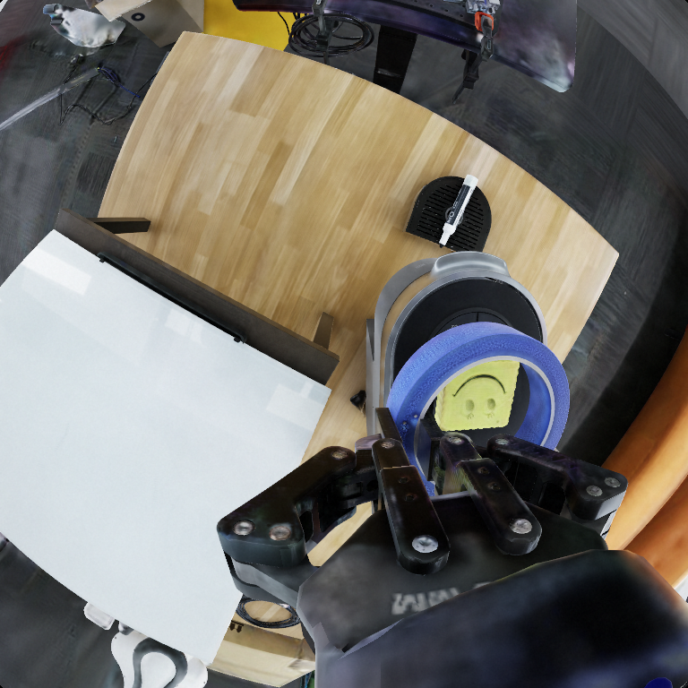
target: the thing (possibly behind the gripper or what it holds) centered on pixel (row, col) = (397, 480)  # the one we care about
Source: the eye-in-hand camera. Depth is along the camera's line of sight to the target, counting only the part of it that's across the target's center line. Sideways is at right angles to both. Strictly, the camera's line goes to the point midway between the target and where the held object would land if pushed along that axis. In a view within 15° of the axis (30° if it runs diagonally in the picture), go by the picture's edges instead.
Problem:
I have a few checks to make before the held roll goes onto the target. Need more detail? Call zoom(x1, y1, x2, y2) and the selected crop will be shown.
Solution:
zoom(340, 270, 620, 550)
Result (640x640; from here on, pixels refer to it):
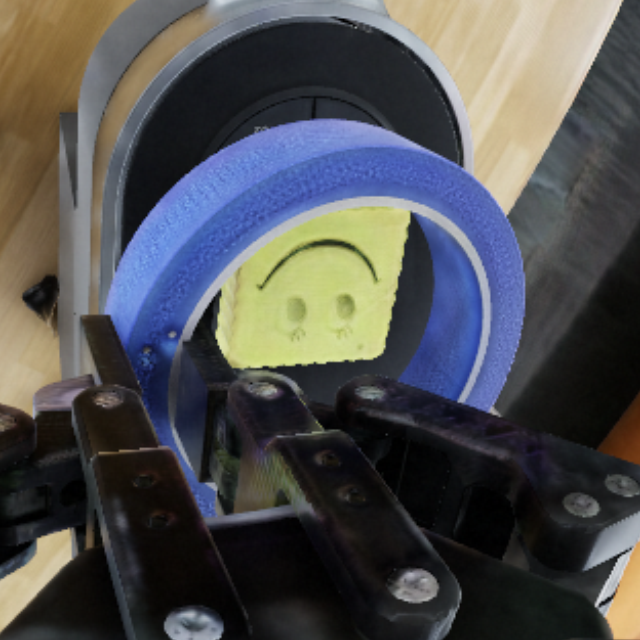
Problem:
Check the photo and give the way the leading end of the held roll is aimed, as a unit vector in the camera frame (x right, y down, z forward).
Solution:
[-0.02, -0.27, 0.96]
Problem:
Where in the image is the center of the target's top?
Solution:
[319, 291]
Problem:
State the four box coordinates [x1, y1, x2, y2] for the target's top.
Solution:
[223, 204, 414, 371]
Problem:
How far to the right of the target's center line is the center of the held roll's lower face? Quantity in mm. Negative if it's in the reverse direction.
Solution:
-8
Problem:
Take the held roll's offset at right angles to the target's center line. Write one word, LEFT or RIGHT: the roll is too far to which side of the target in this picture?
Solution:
LEFT
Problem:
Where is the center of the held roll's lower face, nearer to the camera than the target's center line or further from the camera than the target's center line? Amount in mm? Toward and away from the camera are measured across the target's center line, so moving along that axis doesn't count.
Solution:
nearer, 11 mm
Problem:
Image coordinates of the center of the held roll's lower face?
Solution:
[303, 321]
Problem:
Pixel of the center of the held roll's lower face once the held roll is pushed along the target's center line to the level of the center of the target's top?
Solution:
[278, 282]
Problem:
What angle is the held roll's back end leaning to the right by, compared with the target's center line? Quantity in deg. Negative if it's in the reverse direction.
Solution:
4
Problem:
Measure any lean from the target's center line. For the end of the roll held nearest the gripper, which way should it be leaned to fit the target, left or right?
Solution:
left
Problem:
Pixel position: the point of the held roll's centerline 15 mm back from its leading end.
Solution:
[326, 350]
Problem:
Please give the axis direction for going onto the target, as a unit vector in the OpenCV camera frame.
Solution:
[0.02, -0.32, 0.95]
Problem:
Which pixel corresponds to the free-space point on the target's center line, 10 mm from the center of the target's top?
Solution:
[331, 307]
